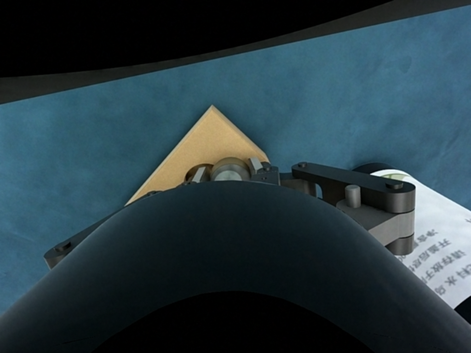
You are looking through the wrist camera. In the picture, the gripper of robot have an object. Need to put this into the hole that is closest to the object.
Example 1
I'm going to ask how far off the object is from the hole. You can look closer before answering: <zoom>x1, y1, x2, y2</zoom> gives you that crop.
<zoom>160, 70, 340, 250</zoom>
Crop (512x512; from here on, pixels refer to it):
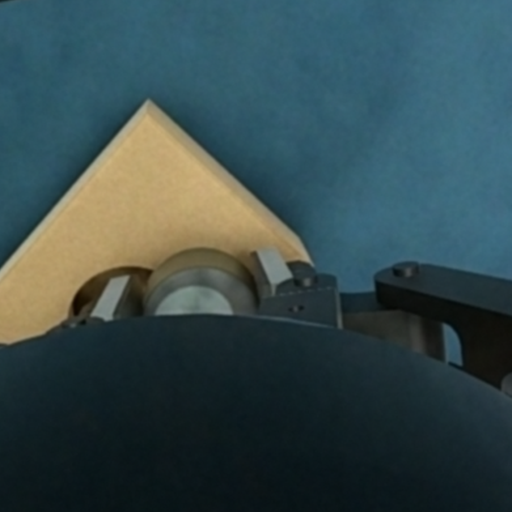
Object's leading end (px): [201, 303]
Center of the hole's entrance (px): [131, 324]
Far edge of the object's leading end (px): [200, 358]
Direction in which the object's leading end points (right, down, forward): [-0.03, -0.30, 0.95]
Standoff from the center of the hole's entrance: 5.0 mm
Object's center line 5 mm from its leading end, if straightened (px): [202, 312]
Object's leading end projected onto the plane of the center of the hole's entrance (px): [201, 296]
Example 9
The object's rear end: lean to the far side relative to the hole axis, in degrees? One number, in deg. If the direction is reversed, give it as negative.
-8
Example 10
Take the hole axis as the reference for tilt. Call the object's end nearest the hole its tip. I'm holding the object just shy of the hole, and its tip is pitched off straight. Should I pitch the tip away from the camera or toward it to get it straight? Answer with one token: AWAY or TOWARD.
TOWARD
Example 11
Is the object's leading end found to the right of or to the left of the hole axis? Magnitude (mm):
Right, 18.8 mm
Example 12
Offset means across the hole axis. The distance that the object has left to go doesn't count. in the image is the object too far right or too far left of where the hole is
too far right
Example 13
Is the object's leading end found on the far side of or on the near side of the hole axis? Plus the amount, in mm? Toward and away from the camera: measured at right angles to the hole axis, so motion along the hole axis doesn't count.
Near side, 8.9 mm
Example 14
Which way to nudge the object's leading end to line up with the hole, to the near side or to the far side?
Far side
